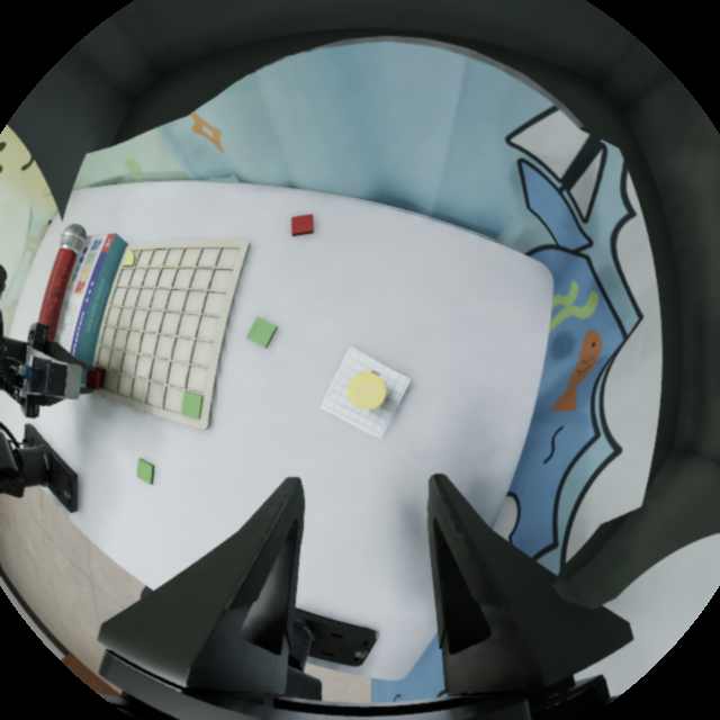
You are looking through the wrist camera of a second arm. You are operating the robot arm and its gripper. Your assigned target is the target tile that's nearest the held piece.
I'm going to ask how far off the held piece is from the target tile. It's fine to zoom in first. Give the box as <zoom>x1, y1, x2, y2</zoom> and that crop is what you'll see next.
<zoom>30, 320, 150, 440</zoom>
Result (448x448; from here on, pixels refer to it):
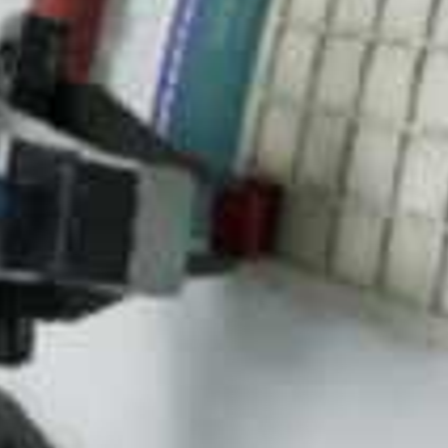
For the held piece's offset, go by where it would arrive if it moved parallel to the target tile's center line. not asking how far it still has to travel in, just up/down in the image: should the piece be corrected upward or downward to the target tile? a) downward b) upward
b
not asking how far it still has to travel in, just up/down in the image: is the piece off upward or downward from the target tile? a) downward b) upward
a
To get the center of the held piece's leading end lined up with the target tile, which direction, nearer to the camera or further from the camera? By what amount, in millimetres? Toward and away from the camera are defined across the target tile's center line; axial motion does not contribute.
Hard to tell from this view: somewhere between 5.0 mm further and 17.0 mm further. A closer look or another angle would help.
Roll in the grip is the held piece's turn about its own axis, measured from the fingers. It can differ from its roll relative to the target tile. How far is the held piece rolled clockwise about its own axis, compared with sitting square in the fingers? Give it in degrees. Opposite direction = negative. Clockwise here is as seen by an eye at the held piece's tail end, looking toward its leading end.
-2.2
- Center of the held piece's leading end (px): [240, 225]
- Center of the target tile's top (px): [254, 215]
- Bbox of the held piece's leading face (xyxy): [218, 187, 263, 264]
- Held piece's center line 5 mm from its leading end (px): [230, 223]
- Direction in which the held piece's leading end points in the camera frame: [-0.01, 0.14, 0.99]
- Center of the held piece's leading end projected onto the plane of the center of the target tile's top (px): [263, 228]
